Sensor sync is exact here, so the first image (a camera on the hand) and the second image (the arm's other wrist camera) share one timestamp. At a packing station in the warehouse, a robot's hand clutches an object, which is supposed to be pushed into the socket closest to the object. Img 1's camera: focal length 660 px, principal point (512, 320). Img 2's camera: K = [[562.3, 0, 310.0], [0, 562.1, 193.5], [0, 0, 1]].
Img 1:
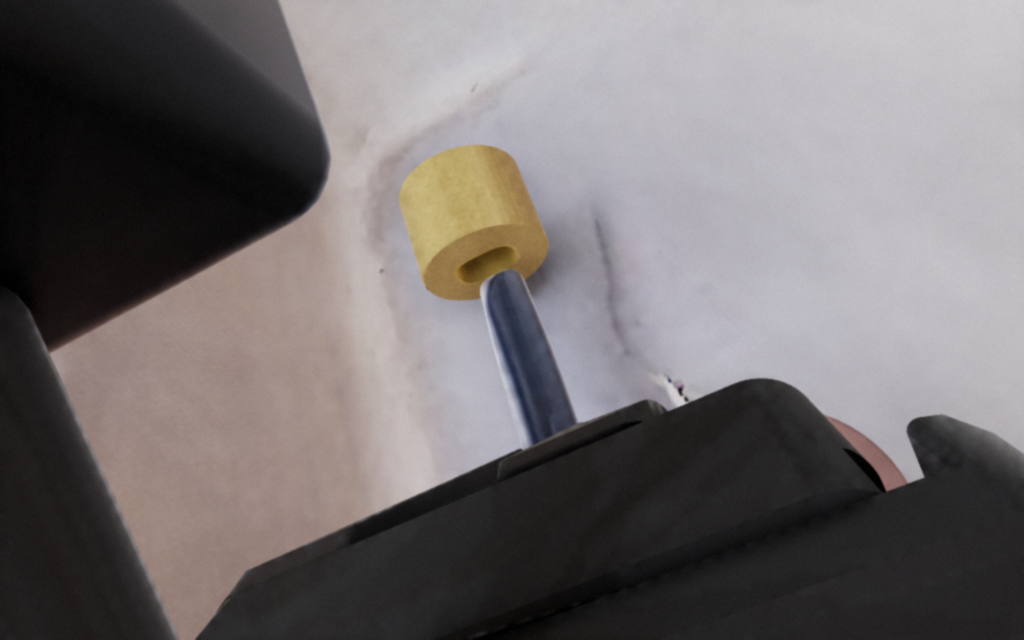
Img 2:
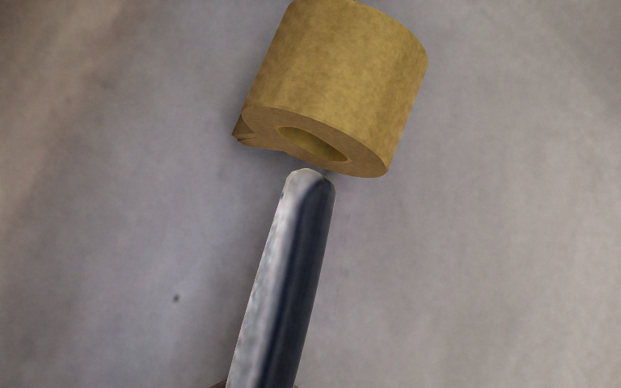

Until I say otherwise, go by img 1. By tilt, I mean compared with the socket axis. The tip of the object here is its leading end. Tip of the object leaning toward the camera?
No
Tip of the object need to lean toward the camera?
Yes
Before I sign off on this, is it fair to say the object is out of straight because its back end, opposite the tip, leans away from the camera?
No
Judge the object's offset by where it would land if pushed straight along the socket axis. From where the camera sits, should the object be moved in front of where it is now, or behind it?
behind
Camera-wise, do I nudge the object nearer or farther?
farther
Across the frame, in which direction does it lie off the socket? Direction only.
right
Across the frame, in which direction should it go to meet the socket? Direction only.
left
